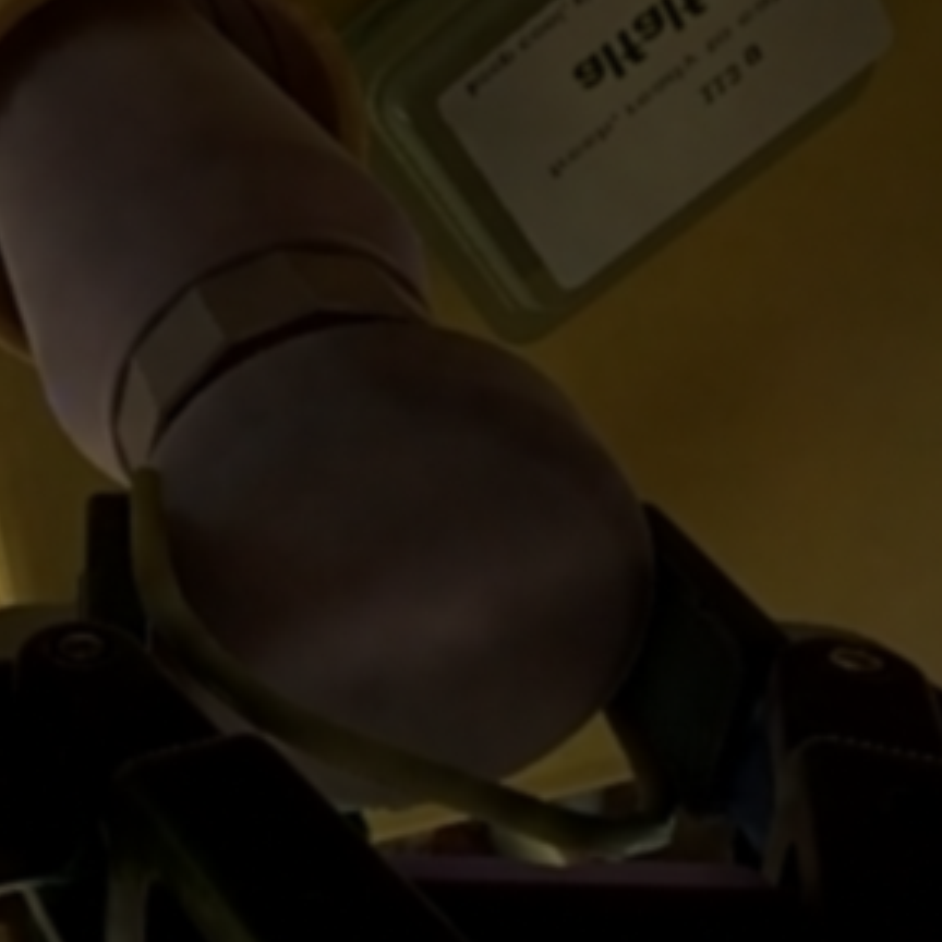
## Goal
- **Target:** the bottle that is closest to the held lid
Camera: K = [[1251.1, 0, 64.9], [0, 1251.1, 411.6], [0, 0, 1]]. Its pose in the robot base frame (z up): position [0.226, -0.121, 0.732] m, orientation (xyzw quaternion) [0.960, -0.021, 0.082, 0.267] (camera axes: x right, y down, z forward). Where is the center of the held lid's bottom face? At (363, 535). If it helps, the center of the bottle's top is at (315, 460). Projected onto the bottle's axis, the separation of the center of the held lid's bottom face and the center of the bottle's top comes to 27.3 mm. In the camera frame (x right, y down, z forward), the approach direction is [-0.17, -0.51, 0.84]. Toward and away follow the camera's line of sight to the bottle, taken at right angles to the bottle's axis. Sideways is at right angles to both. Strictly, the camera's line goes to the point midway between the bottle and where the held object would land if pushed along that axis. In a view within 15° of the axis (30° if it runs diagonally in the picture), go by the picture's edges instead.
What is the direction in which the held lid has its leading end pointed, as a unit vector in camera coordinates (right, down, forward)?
[0.03, -0.46, 0.89]
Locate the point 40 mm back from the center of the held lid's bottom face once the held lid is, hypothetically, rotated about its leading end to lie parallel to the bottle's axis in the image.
(512, 773)
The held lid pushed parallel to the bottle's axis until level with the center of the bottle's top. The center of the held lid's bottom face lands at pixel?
(294, 424)
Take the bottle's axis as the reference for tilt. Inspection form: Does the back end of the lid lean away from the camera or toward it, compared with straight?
The back end leans 9° toward the camera.
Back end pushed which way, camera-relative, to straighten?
Away from the camera.
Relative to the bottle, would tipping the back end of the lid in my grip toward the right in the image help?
Yes
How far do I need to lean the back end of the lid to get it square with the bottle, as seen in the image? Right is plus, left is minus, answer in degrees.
8°
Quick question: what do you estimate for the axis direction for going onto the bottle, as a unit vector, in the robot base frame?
[0.00, 0.00, -1.00]
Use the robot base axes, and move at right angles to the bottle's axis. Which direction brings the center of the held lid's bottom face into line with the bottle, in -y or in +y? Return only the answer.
-y
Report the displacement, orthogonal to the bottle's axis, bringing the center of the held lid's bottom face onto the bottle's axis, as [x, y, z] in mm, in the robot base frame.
[3.9, -6.8, 0.0]
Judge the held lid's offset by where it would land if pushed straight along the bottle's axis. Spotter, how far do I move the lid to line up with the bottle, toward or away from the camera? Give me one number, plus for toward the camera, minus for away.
-7.8 mm
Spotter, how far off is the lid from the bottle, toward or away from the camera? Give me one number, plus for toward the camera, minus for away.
+7.8 mm
